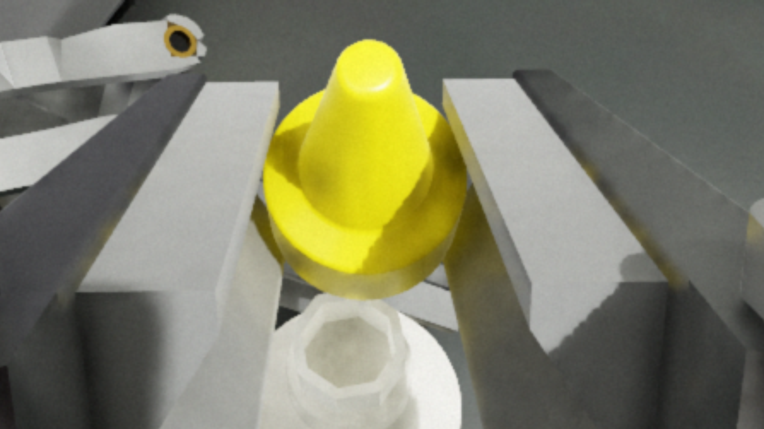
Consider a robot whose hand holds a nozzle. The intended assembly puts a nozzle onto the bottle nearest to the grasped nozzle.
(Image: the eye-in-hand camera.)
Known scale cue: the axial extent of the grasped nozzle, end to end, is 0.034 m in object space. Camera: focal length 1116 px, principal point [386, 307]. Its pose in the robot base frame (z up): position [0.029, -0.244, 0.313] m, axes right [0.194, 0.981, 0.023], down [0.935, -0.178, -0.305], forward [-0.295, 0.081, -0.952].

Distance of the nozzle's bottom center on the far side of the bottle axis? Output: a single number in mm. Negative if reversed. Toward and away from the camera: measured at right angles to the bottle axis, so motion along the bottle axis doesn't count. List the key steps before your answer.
Bottom at [364, 212], bottle at [348, 341]
Gap along the axis ≈ 29.7 mm
Pushed straight on, it lands at [363, 299]
Its miss has a component of 42.6 px away from the camera
Scale that way ≈ 7.27 px/mm
Offset = 42.6 / 7.27 = 5.9 mm
So: 5.9

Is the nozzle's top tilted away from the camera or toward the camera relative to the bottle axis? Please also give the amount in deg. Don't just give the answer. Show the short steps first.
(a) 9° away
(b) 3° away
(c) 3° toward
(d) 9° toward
Bottom at [364, 212]
30 mm back along its center line: [368, 89]
If it were straight, that would be at [365, 69]
The difference has a component of 19.5 px toward the camera
At about 10.98 px/mm, that's 19.5 / 10.98 = 1.8 mm
Its top leans asin(1.8 / 30) = 3° that way, so its bottom points away from the camera
So: c

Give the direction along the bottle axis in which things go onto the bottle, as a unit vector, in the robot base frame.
[0.00, 0.00, -1.00]

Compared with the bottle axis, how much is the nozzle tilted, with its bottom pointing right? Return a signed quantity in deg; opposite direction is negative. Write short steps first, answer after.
Bottom at [364, 212]
30 mm back along its center line: [368, 89]
If it were straight, that would be at [365, 69]
The difference has a component of 2.9 px right
At about 12.34 px/mm, that's 2.9 / 12.34 = 0.2 mm
Its top leans asin(0.2 / 30) = 0° that way
So: 0

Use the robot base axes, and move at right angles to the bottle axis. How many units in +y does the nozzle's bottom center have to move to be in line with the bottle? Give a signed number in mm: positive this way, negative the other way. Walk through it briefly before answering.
Move right ≈ -2.0 mm, along [0.18, 0.98, 0.00]
Move away from the camera ≈ -5.9 mm, along [-0.98, 0.18, 0.00]
y: -2.0 × 0.98 + -5.9 × 0.18 = -3.0 mm
So: -3.0

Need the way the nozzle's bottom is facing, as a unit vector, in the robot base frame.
[-0.06, 0.00, -1.00]

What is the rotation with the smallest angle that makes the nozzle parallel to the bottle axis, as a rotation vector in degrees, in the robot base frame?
[0, -3, 0]

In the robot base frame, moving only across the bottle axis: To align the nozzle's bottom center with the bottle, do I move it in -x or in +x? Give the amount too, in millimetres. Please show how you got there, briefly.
Move right ≈ -2.0 mm, along [0.18, 0.98, 0.00]
Move away from the camera ≈ -5.9 mm, along [-0.98, 0.18, 0.00]
x: -2.0 × 0.18 + -5.9 × -0.98 = 5.4 mm
So: +x, 5.4 mm
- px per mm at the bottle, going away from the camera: 7.4
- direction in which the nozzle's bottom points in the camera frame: [-0.03, 0.25, 0.97]
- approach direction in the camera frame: [-0.02, 0.31, 0.95]
